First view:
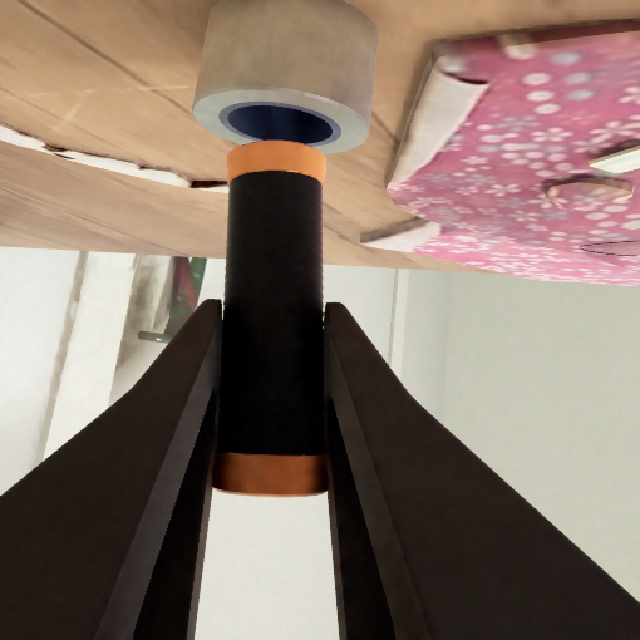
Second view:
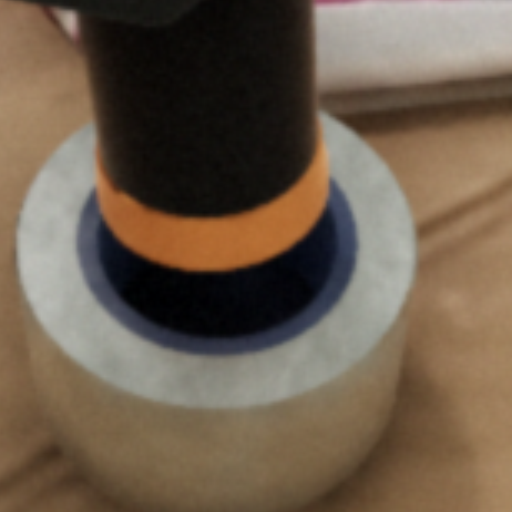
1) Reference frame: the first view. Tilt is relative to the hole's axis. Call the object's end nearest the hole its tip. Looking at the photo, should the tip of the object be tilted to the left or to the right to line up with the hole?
To the right.
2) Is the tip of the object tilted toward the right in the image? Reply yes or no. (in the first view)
no
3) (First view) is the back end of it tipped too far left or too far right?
right
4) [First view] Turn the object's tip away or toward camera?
toward
